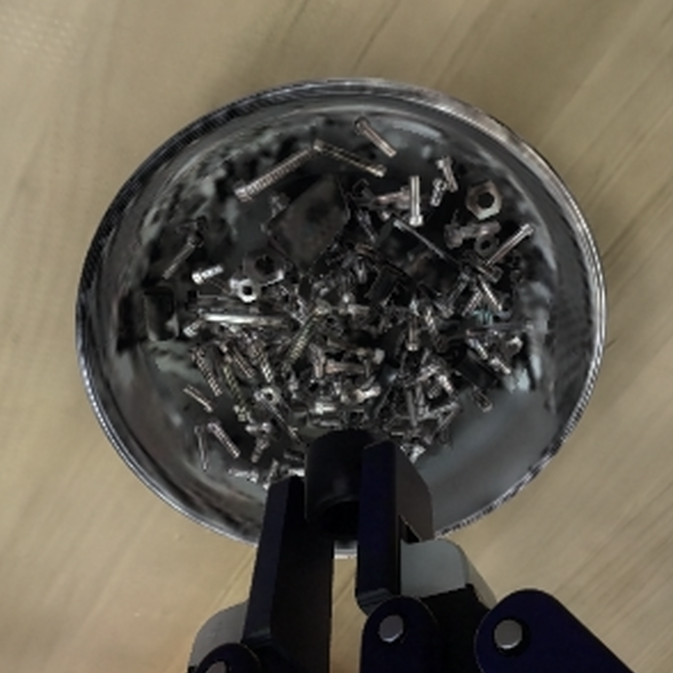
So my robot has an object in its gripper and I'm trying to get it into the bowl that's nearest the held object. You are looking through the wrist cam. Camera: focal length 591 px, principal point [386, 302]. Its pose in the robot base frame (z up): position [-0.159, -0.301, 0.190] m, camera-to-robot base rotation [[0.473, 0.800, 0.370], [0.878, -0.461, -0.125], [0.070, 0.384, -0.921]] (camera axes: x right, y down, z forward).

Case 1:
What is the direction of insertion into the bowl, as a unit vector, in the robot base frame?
[0.00, 0.00, -1.00]
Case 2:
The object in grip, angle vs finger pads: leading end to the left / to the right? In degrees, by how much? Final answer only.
left, 2 deg
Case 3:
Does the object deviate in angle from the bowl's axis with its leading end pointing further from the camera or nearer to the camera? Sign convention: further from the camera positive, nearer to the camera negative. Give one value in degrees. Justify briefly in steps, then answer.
If it were straight, the object would be seen about 37° from end-on
It's seen about 52° from end-on
Its rear end leans 52 - 37 = 15° further from the camera, so its leading end points nearer to the camera
Answer: -15
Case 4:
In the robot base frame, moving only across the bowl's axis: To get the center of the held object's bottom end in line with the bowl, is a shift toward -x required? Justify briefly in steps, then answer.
Move to the right ≈ 1.0 mm, along [0.48, 0.88, 0.00]
Move further from the camera ≈ -13.2 mm, along [0.88, -0.48, 0.00]
x: 1.0 × 0.48 + -13.2 × 0.88 = -11.1 mm
Answer: yes
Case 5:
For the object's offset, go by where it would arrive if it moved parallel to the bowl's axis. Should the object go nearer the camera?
Yes
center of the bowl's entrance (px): [348, 360]
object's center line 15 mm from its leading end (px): [349, 510]
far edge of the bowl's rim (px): [352, 554]
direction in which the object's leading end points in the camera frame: [-0.10, -0.61, 0.79]
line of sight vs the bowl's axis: 28 deg
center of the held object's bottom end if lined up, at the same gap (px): [350, 409]
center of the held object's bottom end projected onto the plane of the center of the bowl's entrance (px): [345, 402]
